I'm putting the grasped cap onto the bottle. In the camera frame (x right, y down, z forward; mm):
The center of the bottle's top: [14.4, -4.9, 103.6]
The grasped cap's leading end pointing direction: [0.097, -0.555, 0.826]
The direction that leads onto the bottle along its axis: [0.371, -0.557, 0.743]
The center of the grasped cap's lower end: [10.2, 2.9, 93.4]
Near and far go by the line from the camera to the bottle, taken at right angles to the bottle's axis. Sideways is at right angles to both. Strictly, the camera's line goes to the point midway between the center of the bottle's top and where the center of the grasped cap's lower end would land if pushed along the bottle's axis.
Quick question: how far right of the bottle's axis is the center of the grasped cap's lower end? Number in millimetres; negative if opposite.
0.9

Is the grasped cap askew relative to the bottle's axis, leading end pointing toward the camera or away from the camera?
away

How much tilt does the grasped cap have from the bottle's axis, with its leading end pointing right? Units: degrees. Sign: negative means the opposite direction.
-14
